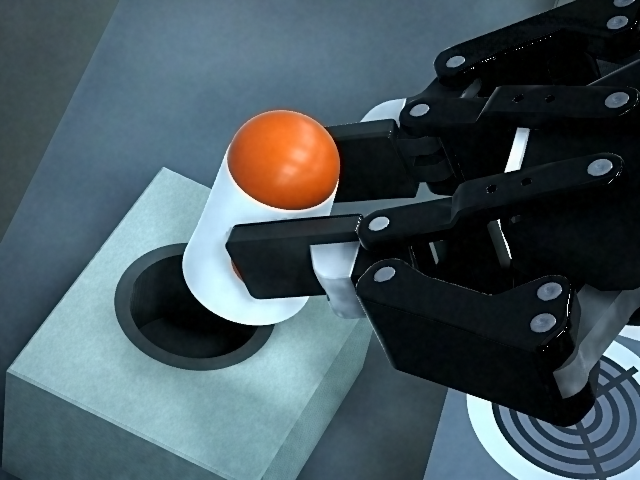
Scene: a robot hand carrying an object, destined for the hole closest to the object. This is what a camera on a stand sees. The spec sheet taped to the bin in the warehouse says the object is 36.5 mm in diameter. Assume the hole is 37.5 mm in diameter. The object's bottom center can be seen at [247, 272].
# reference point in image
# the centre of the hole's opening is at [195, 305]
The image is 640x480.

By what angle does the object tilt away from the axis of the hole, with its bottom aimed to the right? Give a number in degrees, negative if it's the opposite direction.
-5.1

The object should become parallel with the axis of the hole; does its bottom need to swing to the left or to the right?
Right
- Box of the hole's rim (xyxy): [129, 254, 261, 358]
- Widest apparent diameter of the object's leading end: 132 px
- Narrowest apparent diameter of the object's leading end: 100 px
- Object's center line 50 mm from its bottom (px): [287, 152]
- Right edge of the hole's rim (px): [261, 316]
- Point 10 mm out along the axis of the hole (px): [199, 282]
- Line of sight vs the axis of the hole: 38.8 deg
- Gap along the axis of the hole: 17.3 mm
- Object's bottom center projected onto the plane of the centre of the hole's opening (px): [240, 311]
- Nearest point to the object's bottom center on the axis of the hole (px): [202, 266]
